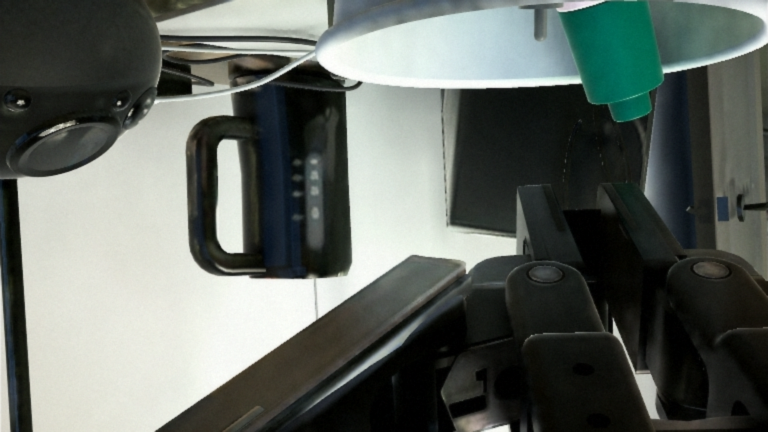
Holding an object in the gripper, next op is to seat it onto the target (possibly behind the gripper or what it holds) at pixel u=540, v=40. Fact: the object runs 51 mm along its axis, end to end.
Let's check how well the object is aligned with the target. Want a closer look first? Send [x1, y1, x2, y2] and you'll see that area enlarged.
[430, 0, 750, 320]
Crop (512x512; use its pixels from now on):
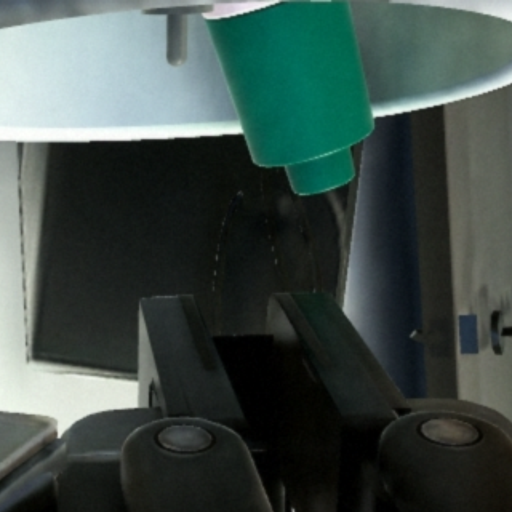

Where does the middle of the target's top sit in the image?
(177, 65)

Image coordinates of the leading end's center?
(229, 337)

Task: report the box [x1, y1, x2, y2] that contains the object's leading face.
[180, 334, 278, 340]

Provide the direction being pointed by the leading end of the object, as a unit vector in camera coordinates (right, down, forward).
[-0.03, -1.00, 0.04]

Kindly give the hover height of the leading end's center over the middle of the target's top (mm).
34.9 mm

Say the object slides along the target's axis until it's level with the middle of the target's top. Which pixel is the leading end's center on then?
(216, 62)

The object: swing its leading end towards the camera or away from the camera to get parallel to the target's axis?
towards

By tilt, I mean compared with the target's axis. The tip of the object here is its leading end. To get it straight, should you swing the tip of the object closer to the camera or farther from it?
closer

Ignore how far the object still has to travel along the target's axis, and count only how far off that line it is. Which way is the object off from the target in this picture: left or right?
right

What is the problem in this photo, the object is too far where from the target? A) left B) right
B
